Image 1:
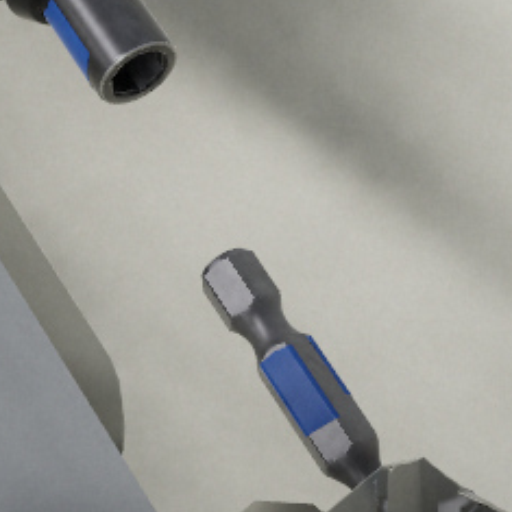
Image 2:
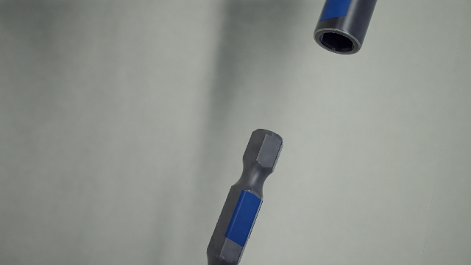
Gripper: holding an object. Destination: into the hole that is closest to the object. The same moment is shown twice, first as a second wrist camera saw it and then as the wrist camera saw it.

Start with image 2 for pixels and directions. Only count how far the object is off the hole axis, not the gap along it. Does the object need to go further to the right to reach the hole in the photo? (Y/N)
Y

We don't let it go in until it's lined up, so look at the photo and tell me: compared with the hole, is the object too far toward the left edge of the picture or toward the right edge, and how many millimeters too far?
Toward the left edge, 6 mm

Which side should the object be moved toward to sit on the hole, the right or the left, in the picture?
right

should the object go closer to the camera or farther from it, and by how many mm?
closer to the camera, 2 mm
